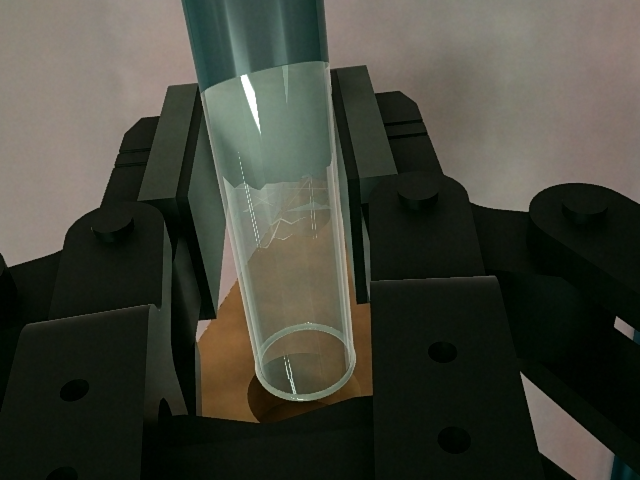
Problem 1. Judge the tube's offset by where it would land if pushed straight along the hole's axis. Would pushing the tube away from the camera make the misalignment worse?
Yes
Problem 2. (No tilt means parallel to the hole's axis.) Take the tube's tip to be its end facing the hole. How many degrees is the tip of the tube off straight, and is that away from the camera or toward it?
2°, away from the camera
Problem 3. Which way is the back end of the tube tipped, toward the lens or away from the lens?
Toward the lens
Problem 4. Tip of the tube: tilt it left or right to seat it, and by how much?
Left by 6°
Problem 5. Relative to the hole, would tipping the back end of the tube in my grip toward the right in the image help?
Yes
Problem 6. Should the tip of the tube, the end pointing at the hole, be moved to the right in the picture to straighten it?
No
